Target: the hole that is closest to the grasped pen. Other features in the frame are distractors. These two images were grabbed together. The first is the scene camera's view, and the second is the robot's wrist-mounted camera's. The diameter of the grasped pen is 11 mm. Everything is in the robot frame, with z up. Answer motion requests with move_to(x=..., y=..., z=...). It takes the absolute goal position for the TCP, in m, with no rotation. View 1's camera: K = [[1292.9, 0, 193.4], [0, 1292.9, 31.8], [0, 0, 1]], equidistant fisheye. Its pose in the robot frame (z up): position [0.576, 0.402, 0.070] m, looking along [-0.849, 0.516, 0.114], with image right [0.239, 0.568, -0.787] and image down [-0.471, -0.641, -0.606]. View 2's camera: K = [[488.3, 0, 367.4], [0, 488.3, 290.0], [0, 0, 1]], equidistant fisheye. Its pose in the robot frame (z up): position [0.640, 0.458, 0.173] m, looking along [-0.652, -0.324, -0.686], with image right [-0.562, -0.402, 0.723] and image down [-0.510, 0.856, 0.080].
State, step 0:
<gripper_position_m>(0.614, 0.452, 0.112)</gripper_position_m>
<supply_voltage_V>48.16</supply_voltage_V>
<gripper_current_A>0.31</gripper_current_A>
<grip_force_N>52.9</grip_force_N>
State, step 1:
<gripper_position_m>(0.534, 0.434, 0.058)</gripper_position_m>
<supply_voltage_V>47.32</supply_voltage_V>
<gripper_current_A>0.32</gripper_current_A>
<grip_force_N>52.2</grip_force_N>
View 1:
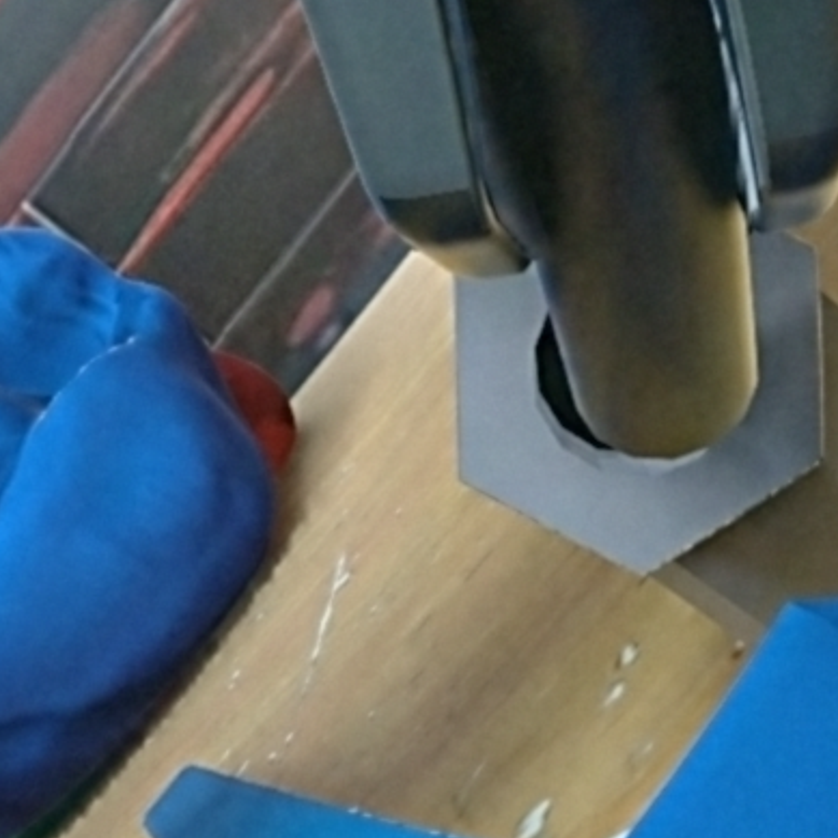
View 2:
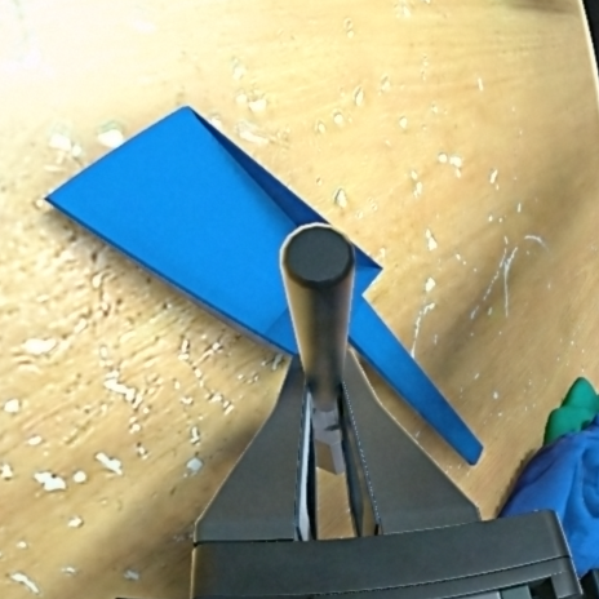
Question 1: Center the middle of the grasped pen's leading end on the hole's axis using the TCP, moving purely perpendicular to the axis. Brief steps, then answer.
Now at (0.534, 0.434, 0.058)
Move by (0.000, 0.000, 0.001)
x: 0.534 + 0.000 = 0.534
y: 0.434 + 0.000 = 0.434
z: 0.058 + 0.001 = 0.059
Answer: move_to(x=0.534, y=0.434, z=0.059)
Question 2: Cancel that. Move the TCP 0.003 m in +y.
move_to(x=0.534, y=0.437, z=0.058)
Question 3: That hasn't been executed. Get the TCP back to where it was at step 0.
move_to(x=0.614, y=0.452, z=0.112)
